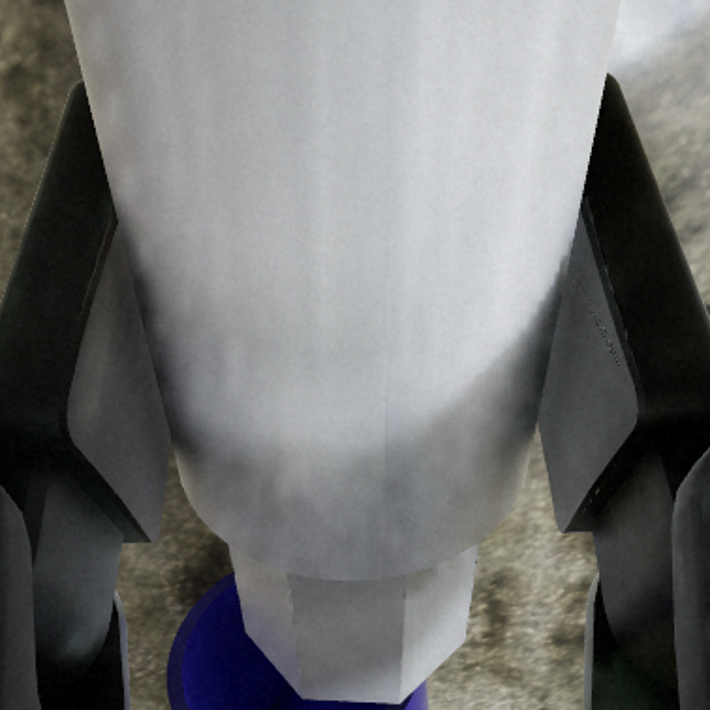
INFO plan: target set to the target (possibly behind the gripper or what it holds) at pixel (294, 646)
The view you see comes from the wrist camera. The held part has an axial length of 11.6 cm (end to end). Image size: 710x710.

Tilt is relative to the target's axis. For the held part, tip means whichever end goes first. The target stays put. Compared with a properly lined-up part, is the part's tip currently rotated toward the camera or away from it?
The tip is rotated 8° away from the camera.
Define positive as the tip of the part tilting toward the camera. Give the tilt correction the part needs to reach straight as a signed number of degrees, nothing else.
8
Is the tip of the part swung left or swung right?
It's swung left.
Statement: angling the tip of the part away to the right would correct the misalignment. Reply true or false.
true
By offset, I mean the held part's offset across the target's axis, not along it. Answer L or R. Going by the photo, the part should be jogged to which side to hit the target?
L
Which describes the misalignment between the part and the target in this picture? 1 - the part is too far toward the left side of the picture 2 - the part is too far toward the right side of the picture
2
